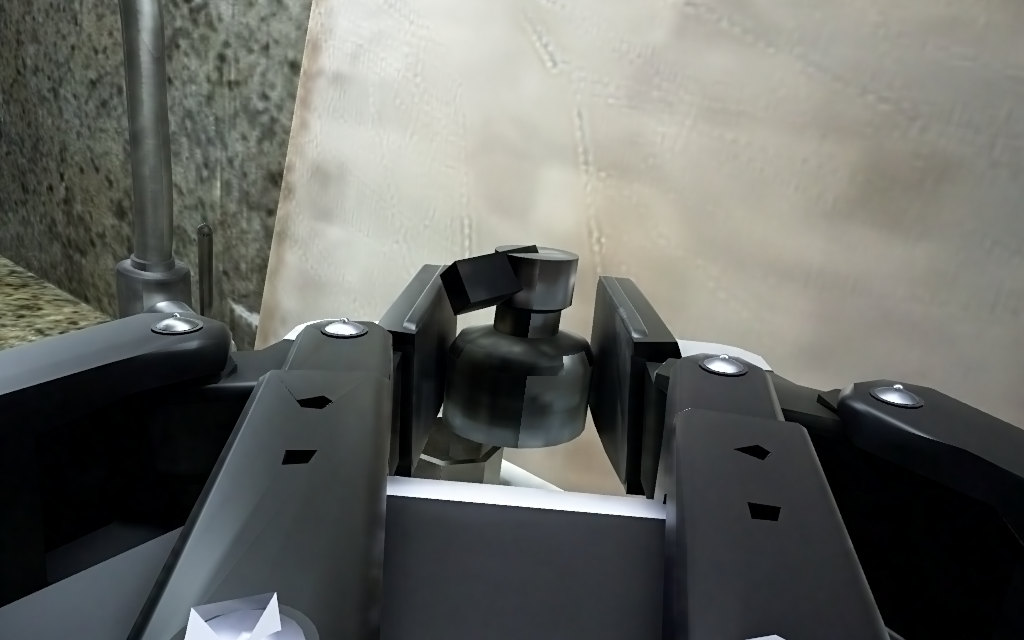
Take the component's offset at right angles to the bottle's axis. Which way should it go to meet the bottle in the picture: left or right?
Left
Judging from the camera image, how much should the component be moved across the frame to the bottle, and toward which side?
11 mm toward the left
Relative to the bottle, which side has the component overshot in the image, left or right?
Right
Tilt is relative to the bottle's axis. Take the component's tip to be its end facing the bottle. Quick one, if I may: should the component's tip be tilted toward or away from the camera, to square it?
Away
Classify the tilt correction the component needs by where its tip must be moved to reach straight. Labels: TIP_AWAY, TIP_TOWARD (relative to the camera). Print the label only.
TIP_AWAY
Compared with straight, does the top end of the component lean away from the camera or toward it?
away
